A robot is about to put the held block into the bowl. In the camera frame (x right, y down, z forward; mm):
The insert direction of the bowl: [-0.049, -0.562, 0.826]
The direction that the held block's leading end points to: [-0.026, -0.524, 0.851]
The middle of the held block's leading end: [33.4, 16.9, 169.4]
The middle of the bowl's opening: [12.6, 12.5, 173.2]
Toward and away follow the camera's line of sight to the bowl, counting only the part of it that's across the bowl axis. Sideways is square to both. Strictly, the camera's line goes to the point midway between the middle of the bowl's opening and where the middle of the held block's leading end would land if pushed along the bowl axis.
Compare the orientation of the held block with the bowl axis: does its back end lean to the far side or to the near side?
Near side
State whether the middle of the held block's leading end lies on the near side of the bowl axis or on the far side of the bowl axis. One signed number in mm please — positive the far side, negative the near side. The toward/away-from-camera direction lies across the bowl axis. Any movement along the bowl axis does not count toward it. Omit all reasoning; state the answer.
+6.8
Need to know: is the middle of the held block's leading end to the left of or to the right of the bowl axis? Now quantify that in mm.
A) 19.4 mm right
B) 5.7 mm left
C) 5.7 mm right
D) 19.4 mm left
A
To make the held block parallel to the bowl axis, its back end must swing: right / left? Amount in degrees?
Right, 1 deg
